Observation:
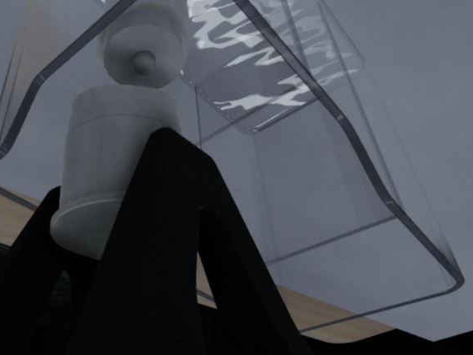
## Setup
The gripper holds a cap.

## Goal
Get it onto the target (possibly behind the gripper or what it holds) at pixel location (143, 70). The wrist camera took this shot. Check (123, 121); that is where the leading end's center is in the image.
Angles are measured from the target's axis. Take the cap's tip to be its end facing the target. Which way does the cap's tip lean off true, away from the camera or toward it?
Toward
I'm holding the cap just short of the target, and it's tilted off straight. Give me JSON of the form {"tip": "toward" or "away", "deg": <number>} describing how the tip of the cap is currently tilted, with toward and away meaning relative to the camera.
{"tip": "toward", "deg": 7}
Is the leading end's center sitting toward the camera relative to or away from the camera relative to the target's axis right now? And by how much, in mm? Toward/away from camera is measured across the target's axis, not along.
Away, 0.4 mm
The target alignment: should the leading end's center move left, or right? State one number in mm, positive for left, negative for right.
-4.1
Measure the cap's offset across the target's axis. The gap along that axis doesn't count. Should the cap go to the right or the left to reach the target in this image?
The right
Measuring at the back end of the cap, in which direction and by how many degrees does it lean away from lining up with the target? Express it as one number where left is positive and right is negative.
-2°
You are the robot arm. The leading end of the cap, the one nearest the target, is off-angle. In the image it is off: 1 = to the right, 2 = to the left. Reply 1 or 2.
2
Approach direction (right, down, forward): [0.01, -0.79, 0.61]
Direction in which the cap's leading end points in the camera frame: [-0.02, -0.86, 0.51]
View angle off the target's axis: 39°
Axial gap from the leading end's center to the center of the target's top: 16.1 mm
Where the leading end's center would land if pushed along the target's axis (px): (125, 71)
